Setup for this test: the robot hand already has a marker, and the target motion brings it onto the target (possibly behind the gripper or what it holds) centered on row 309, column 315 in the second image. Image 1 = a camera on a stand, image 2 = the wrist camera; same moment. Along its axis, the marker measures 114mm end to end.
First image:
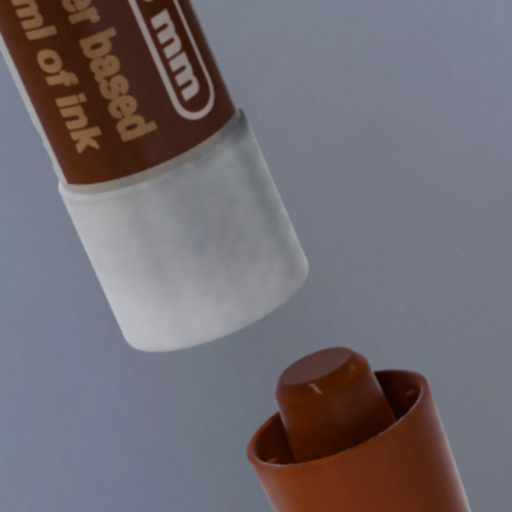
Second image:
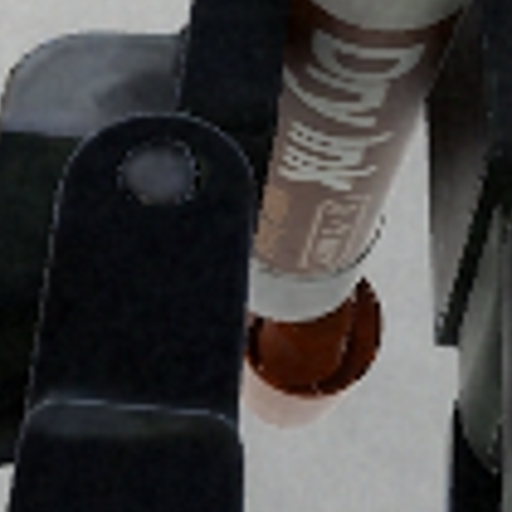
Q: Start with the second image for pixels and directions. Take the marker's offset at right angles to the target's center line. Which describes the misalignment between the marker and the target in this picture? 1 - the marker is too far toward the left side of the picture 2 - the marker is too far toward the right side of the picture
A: 1

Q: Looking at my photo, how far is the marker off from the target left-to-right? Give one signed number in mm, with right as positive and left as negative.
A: -5.4 mm

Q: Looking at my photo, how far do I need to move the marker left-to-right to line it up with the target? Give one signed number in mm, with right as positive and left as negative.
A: +5.4 mm

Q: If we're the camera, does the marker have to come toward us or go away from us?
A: toward us

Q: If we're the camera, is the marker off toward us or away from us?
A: away from us
